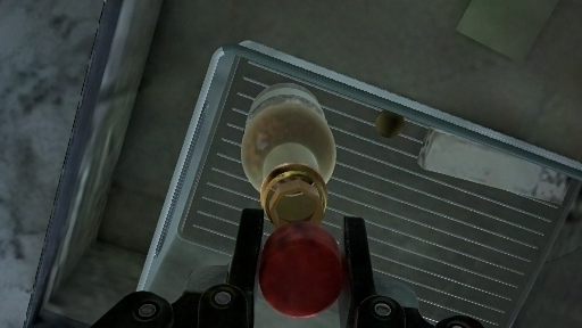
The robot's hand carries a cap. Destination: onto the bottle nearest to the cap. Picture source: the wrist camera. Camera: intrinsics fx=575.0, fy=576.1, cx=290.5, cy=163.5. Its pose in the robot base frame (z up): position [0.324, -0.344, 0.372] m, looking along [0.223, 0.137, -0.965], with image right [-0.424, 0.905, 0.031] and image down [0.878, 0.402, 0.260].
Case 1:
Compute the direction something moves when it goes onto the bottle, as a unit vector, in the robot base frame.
[0.00, 0.00, -1.00]
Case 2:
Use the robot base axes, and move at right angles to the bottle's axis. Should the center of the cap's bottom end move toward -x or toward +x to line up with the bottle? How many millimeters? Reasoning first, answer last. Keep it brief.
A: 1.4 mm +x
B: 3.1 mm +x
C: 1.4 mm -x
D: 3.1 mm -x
Move to the right ≈ 0.4 mm, along [-0.52, 0.85, 0.00]
Move away from the viewer ≈ -3.4 mm, along [0.85, 0.52, 0.00]
x: 0.4 × -0.52 + -3.4 × 0.85 = -3.1 mm
So: D
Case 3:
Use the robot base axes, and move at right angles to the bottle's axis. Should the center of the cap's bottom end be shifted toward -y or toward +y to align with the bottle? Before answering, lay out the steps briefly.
Move to the right ≈ 0.4 mm, along [-0.52, 0.85, 0.00]
Move away from the viewer ≈ -3.4 mm, along [0.85, 0.52, 0.00]
y: 0.4 × 0.85 + -3.4 × 0.52 = -1.4 mm
So: -y
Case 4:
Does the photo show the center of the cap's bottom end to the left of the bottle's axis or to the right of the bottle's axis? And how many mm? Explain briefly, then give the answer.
Leading end at (300, 259), bottle at (296, 213)
Gap along the axis ≈ 31.0 mm
Pushed straight on, it lands at (296, 222)
Its miss has a component of 1.1 px to the left
Scale that way ≈ 2.8 px/mm
Offset = 1.1 / 2.8 = 0.4 mm
So: left, 0.4 mm
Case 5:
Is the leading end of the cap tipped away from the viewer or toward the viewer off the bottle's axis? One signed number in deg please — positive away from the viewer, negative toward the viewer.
-1
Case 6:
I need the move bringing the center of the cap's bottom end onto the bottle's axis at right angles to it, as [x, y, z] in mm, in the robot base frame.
[-3.1, -1.5, 0.0]
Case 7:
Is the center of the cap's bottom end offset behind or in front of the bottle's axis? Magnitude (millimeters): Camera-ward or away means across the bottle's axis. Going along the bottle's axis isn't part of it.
behind, 3.4 mm
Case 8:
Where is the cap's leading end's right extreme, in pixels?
(341, 254)
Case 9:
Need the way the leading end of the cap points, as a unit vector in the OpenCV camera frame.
[-0.01, -0.27, 0.96]
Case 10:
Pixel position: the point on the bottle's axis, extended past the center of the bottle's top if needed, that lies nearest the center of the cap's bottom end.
(300, 248)
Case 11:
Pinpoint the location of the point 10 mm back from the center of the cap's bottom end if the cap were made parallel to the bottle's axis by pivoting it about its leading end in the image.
(302, 273)
